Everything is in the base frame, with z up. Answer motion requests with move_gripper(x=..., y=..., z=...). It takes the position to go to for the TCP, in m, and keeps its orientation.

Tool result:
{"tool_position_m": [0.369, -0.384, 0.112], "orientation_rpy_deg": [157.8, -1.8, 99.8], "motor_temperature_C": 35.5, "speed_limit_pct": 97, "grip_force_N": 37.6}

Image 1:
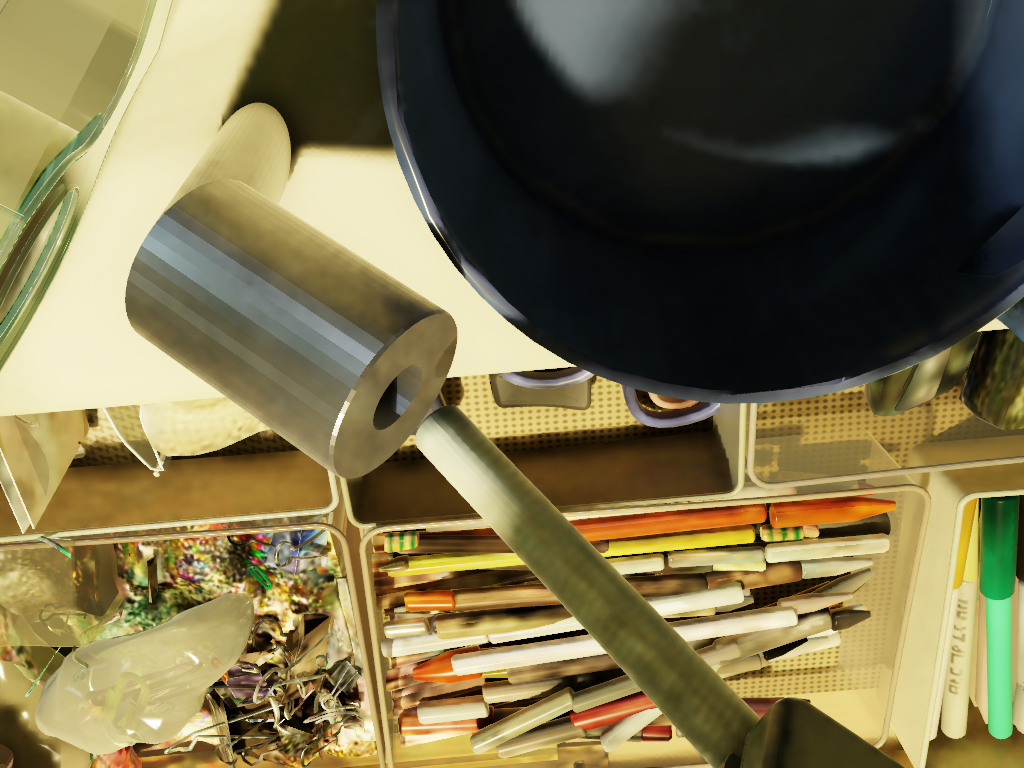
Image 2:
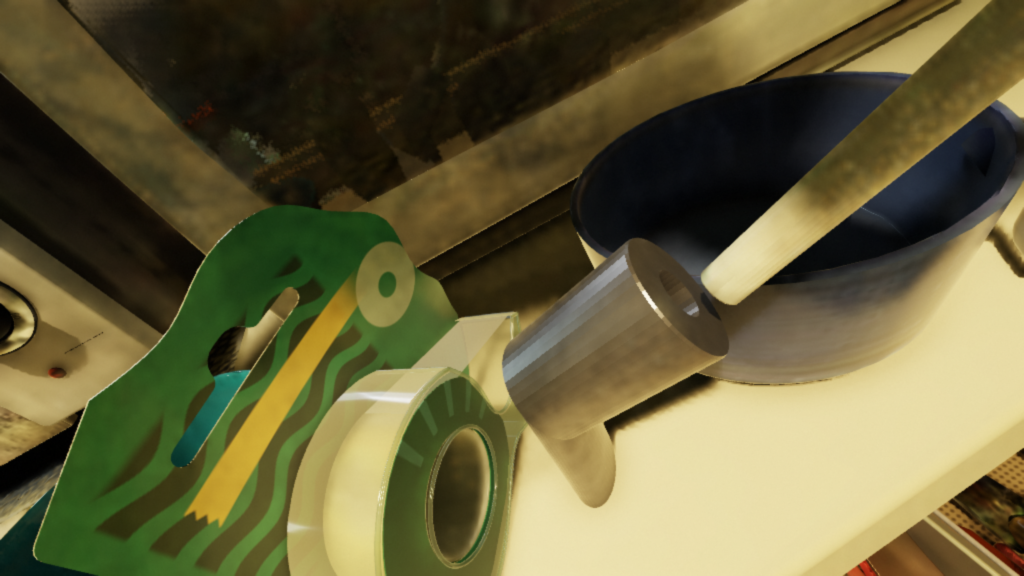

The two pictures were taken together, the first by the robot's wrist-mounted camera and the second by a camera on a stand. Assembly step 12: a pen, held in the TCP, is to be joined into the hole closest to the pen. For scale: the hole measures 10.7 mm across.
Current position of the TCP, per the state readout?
[0.369, -0.384, 0.112]
